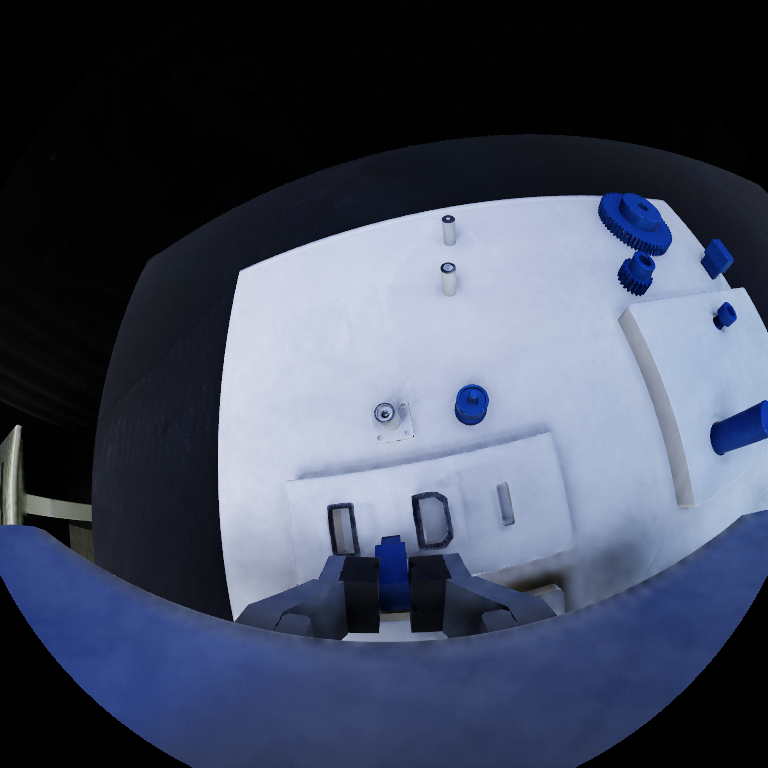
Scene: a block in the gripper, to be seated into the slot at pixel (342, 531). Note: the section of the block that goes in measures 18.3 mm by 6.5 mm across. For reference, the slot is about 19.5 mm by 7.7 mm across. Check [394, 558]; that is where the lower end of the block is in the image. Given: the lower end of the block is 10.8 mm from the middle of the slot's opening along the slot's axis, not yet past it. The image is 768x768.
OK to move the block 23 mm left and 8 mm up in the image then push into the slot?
No. Swing the block's back end 11 degrees left and 14 degrees up in the image, pivoting on its leading end. Then make that move, and push it straight in.

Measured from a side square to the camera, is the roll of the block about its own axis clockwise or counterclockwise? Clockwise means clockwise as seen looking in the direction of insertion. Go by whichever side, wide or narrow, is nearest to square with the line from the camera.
counterclockwise

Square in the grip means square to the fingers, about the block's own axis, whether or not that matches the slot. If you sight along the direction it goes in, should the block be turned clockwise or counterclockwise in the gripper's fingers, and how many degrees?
Clockwise, 7 degrees

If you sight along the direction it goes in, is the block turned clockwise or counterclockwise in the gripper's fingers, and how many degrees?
Counterclockwise, 7 degrees
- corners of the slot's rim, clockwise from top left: [331, 509], [348, 507], [354, 553], [337, 554]
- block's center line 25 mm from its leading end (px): [394, 594]
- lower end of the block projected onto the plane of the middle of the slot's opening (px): [399, 552]
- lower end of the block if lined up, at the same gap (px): [332, 534]
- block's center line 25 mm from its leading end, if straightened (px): [377, 575]
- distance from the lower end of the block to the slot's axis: 25 mm
